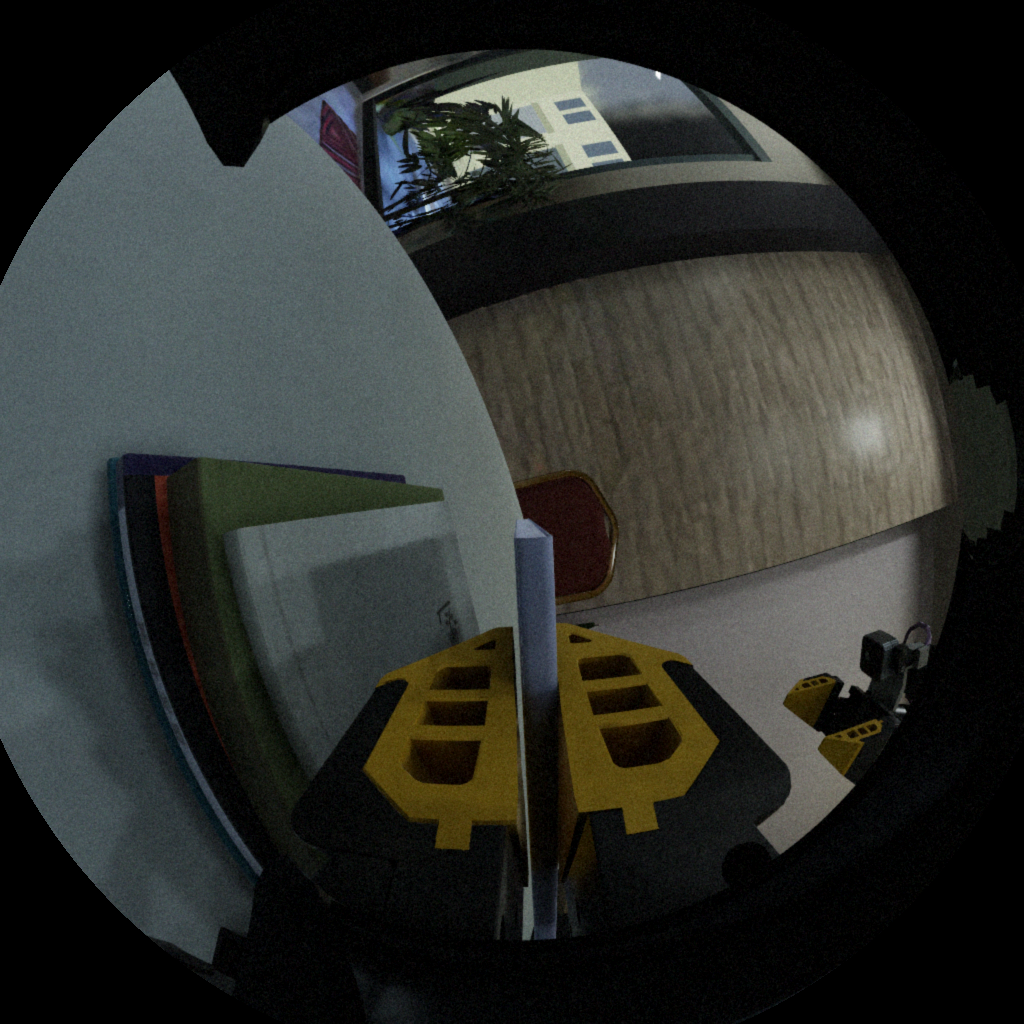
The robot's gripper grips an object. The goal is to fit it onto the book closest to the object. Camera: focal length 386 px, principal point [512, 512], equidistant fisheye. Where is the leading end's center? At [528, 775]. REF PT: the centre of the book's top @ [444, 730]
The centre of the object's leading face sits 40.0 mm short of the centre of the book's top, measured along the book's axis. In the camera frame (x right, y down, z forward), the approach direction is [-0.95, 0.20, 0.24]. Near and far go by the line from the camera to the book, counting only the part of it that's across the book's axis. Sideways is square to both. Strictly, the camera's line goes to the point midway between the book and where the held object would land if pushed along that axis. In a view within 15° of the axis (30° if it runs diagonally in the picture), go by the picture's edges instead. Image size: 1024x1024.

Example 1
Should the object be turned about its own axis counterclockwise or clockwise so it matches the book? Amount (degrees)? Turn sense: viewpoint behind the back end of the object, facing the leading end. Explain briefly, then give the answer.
Across its leading end, its midline runs from [515, 523] to [534, 901]
Matched to the book, that would run from [515, 524] to [534, 895]
So it's rolled about 2° clockwise
Answer: Counterclockwise, 2°
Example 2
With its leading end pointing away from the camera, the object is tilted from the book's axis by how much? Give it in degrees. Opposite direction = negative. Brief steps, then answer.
If it were straight, the object would be seen about 74° from end-on
It's seen about 90° from end-on
Its back end leans 90 - 74 = 16° away from the camera, so its leading end points toward the camera
Answer: -16
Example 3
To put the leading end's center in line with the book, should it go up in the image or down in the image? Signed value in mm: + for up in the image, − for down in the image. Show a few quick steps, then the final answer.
Leading end at [528, 775], book at [444, 730]
Gap along the axis ≈ 40.0 mm
Pushed straight on, it lands at [442, 774]
Its miss has a component of 43.4 px down in the image
Scale that way ≈ 2.06 px/mm
Offset = 43.4 / 2.06 = 21.1 mm
Answer: 21.1
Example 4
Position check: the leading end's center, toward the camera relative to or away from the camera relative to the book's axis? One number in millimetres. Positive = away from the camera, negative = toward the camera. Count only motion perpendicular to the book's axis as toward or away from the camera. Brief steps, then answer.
Leading end at [528, 775], book at [444, 730]
Gap along the axis ≈ 40.0 mm
Pushed straight on, it lands at [442, 774]
Its miss has a component of 2.4 px toward the camera
Scale that way ≈ 1.02 px/mm
Offset = 2.4 / 1.02 = 2.4 mm
Answer: -2.4
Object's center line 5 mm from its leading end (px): [540, 775]
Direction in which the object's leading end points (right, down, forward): [-1.00, 0.05, 0.02]
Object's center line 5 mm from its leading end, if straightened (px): [540, 775]
